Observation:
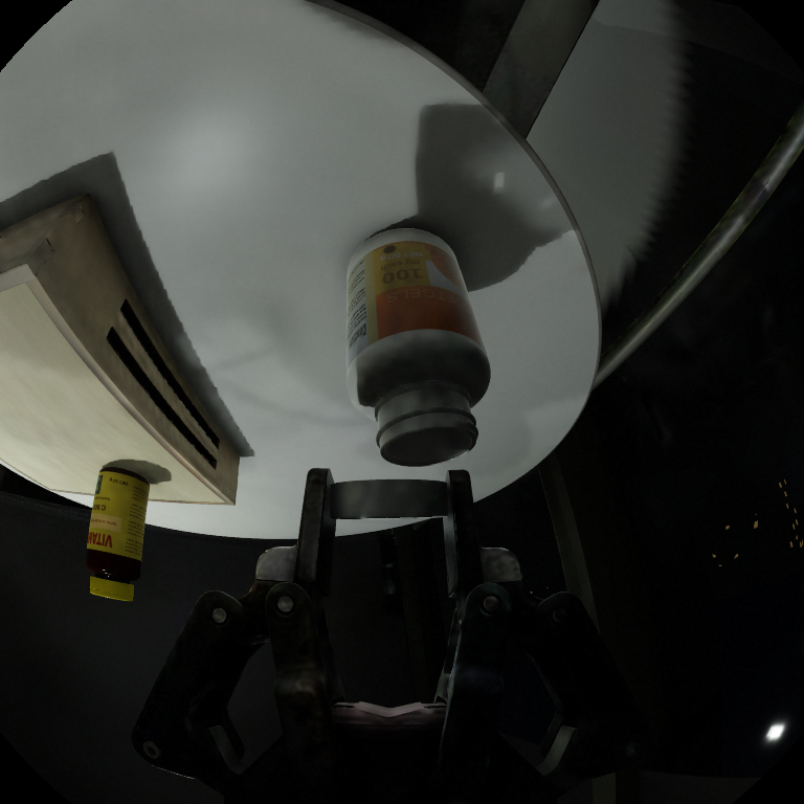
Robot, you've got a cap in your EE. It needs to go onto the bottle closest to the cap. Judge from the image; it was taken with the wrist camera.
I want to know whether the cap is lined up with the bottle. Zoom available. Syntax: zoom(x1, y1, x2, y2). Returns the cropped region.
zoom(240, 280, 590, 630)
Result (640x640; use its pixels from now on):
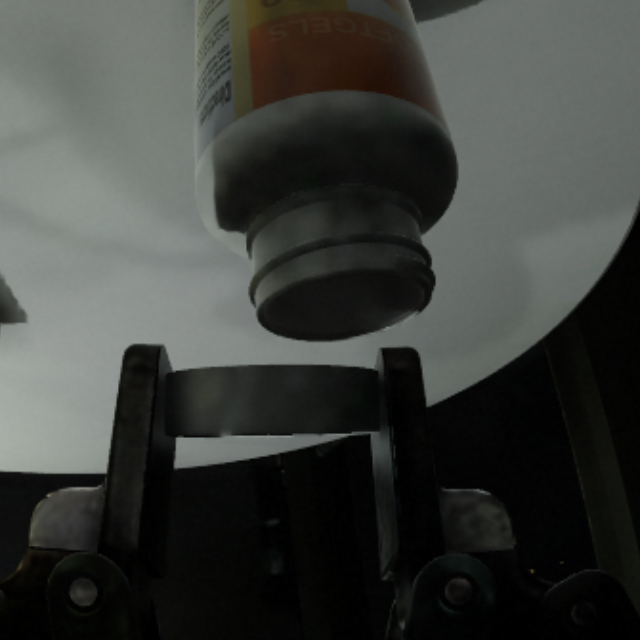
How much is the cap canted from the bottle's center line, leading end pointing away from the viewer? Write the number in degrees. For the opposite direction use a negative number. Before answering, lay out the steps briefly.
Leading end at [271, 377]
10 mm back along its center line: [273, 430]
If it were straight, that would be at [276, 429]
The difference has a component of 2.5 px away from the viewer
At about 1.28 px/mm, that's 2.5 / 1.28 = 2.0 mm
Its rear end leans asin(2.0 / 10) = 12° that way, so its leading end points toward the viewer
Answer: -12
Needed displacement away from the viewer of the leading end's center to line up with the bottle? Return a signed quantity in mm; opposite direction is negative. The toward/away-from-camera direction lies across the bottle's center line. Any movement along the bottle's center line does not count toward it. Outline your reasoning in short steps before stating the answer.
Leading end at [271, 377], bottle at [345, 310]
Gap along the axis ≈ 12.6 mm
Pushed straight on, it lands at [266, 315]
Its miss has a component of 2.9 px toward the viewer
Scale that way ≈ 2.0 px/mm
Offset = 2.9 / 2.0 = 1.4 mm
Answer: +1.4
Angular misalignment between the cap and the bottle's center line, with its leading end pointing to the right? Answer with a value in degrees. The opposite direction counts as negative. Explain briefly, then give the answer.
Leading end at [271, 377]
10 mm back along its center line: [273, 430]
If it were straight, that would be at [276, 429]
The difference has a component of 4.4 px to the left
At about 5.47 px/mm, that's 4.4 / 5.47 = 0.8 mm
Its rear end leans asin(0.8 / 10) = 5° that way, so its leading end points to the right
Answer: +5
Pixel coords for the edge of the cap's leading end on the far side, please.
[280, 386]
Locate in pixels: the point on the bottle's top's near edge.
[346, 270]
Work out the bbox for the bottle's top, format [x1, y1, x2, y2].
[256, 269, 433, 342]
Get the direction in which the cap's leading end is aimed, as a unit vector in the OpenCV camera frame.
[-0.02, -0.94, 0.33]
